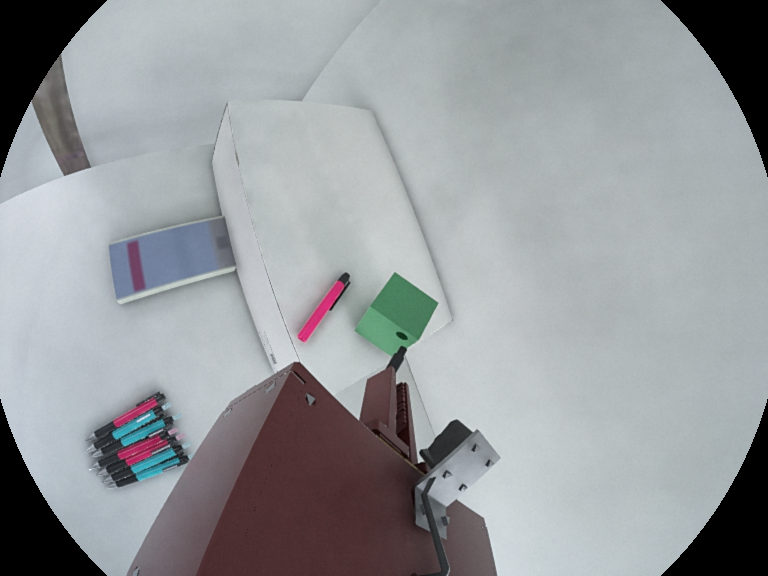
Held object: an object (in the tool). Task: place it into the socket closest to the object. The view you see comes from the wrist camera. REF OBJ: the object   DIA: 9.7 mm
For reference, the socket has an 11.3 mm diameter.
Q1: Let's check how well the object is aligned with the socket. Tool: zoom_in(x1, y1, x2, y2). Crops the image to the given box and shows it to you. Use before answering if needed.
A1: zoom_in(360, 300, 460, 400)
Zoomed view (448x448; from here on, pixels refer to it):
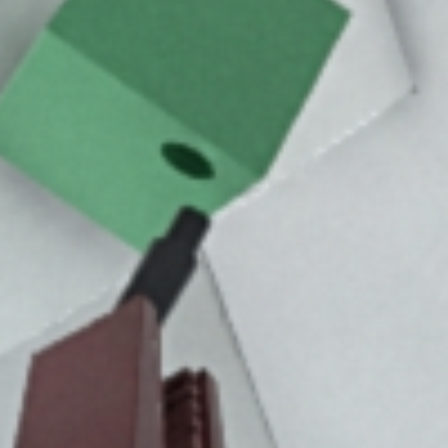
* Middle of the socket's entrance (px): x=187, y=161
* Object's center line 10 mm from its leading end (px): x=171, y=259

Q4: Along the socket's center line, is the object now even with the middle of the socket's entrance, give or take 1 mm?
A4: No
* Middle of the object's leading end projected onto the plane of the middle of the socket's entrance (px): x=217, y=179
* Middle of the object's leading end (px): x=195, y=218

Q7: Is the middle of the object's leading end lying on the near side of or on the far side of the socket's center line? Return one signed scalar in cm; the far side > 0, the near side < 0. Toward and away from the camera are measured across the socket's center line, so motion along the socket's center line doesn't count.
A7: 0.0

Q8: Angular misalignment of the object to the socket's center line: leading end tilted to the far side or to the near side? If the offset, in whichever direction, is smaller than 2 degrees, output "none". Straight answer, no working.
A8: Far side
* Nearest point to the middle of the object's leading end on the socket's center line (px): x=164, y=199

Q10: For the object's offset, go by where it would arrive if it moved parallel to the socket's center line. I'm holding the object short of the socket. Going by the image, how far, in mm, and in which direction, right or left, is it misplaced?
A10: 6 mm, right

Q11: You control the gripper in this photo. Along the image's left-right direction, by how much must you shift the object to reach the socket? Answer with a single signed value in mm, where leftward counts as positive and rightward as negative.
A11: +6 mm
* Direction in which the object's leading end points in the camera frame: [0.46, -0.60, 0.66]
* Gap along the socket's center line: 0.9 cm
